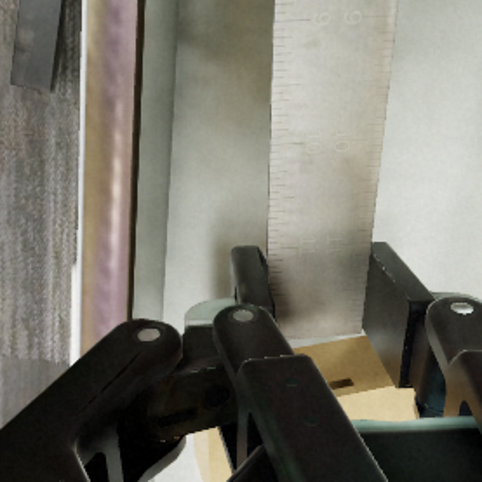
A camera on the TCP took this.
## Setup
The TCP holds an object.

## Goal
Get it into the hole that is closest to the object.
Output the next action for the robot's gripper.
Tilt the object's back end 7.8° toward the camera, pivoting on its leading end. Turn it 6.4° counterclockwise, as seen from its back end. Shift the object 11 mm away from the camera. Then slide it straight in.
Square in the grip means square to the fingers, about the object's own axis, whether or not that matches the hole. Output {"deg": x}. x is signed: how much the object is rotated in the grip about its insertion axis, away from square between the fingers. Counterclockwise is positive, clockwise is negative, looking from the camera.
{"deg": 5.0}
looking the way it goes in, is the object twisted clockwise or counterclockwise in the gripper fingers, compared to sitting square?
counterclockwise
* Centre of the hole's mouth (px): (308,390)
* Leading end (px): (312,336)
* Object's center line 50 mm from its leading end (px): (326,148)
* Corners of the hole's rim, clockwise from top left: (262,395), (350,377), (354,385), (266,402)
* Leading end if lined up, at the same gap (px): (315,312)
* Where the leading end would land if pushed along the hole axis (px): (306,416)
